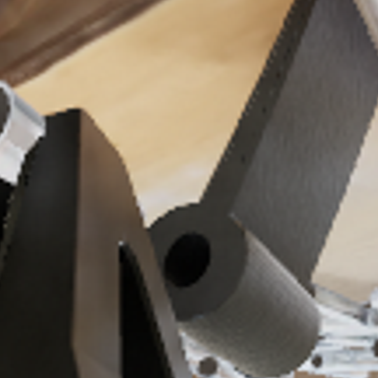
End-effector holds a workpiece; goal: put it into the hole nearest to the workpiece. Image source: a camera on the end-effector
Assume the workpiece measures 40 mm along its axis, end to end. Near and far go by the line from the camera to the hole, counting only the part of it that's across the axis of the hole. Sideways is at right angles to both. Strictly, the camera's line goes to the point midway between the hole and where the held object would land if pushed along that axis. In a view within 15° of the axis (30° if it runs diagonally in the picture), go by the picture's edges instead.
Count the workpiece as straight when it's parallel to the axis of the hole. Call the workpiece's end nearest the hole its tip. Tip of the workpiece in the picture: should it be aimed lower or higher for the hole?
lower

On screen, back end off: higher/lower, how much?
Lower, 2.0°

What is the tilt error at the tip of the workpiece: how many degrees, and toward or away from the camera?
9.7° away from the camera

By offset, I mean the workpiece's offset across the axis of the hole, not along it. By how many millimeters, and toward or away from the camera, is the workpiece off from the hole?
5 mm away from the camera.
